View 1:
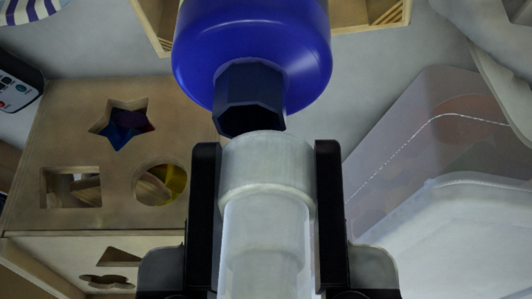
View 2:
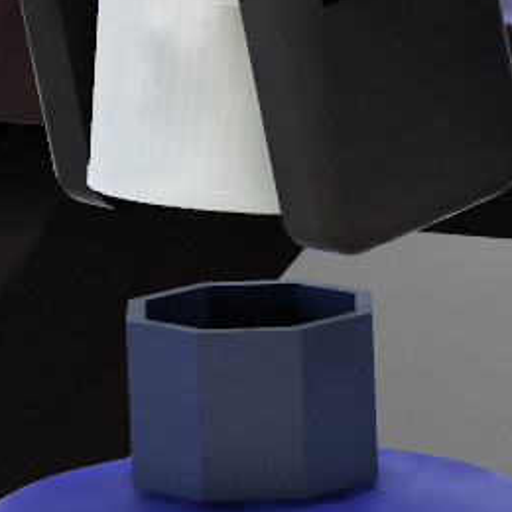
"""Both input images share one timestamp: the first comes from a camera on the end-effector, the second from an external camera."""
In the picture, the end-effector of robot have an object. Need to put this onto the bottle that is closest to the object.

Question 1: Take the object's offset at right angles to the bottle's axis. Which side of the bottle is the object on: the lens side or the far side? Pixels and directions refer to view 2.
the lens side
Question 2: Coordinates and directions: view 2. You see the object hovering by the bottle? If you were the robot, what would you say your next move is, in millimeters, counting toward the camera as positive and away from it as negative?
-6.3 mm
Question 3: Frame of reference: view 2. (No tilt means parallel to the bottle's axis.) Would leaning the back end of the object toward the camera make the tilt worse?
No
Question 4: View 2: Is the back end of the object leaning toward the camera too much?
No
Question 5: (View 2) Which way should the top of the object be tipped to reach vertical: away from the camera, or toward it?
toward
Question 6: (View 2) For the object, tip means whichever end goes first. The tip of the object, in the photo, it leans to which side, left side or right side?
left
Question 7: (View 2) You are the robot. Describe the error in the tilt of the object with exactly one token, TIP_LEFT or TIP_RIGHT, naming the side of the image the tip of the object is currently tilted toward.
TIP_LEFT
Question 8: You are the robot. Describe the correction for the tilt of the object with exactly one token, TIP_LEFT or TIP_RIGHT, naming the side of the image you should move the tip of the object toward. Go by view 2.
TIP_RIGHT
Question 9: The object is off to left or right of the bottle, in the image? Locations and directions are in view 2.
Right
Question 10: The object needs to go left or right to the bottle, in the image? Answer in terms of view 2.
Left
